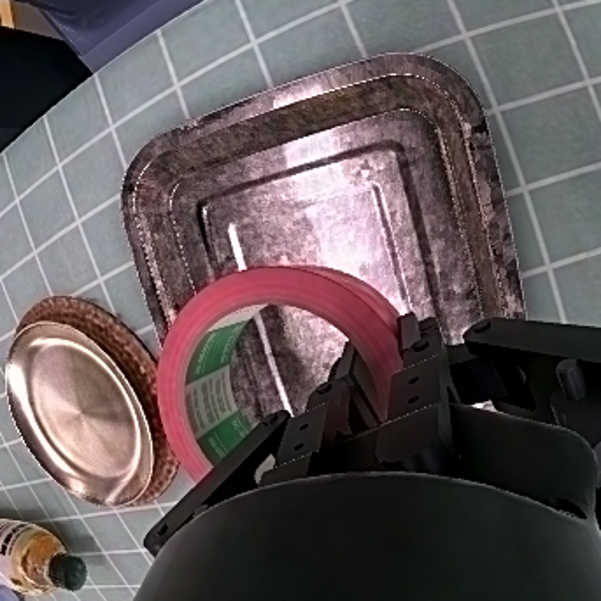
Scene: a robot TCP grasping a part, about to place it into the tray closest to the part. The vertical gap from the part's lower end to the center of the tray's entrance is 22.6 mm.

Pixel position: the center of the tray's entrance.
(332, 354)
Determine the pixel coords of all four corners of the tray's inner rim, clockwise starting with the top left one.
(124, 171), (445, 61), (534, 521), (261, 549)
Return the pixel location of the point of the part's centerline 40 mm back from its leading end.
(278, 407)
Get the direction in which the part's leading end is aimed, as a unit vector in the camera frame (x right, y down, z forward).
[0.15, -0.14, 0.98]
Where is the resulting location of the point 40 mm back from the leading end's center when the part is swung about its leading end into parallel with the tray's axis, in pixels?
(278, 423)
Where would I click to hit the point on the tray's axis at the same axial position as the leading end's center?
(320, 372)
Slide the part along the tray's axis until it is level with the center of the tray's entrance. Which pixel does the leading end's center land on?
(321, 363)
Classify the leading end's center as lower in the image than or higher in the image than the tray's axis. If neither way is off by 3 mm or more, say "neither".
Lower
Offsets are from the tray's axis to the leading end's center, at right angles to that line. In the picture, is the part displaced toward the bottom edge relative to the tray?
Yes
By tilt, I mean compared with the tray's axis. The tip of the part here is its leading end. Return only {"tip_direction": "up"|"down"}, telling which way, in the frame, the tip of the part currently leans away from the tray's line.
{"tip_direction": "down"}
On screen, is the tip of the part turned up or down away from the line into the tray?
down
